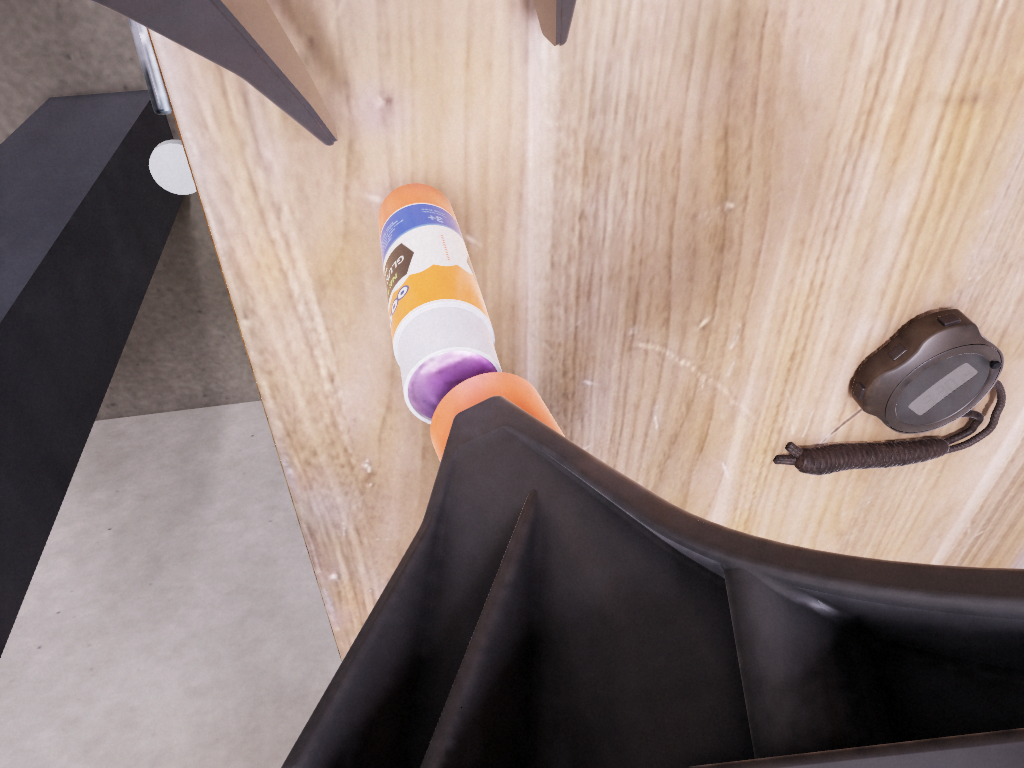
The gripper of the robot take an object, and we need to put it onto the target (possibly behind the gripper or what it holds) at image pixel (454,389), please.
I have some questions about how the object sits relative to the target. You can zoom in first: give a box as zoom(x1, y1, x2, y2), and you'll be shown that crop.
zoom(310, 280, 570, 540)
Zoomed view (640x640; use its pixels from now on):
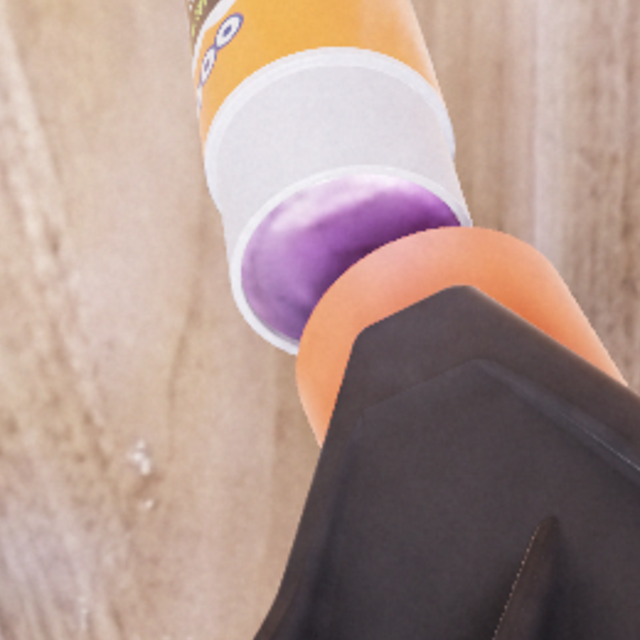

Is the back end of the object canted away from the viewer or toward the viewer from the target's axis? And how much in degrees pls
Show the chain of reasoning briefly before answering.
Leading end at (436, 350)
10 mm back along its center line: (468, 412)
If it were straight, that would be at (456, 422)
The difference has a component of 6.4 px toward the viewer
At about 7.94 px/mm, that's 6.4 / 7.94 = 0.8 mm
Its back end leans asin(0.8 / 10) = 5° that way, so its leading end points away from the viewer
=> toward, 5°

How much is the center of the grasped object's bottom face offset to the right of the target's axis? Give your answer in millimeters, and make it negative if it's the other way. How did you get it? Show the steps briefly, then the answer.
Leading end at (436, 350), target at (356, 269)
Gap along the axis ≈ 11.9 mm
Pushed straight on, it lands at (416, 272)
Its miss has a component of 57.5 px to the right
Scale that way ≈ 10.12 px/mm
Offset = 57.5 / 10.12 = 5.7 mm
=> 5.7

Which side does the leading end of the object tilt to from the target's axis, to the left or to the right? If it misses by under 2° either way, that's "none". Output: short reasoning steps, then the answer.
Leading end at (436, 350)
10 mm back along its center line: (468, 412)
If it were straight, that would be at (456, 422)
The difference has a component of 14.3 px to the right
At about 11.16 px/mm, that's 14.3 / 11.16 = 1.3 mm
Its back end leans asin(1.3 / 10) = 7° that way, so its leading end points to the left
=> left

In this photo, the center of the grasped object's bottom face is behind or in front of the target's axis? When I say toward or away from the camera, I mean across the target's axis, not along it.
behind

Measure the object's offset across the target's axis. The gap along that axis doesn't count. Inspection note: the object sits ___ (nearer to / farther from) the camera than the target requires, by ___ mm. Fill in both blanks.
Farther from, 2.2 mm
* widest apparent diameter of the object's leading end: 287 px
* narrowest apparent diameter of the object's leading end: 224 px
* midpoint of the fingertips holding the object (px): (521, 387)
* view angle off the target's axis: 39°
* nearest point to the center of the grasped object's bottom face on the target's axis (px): (373, 347)
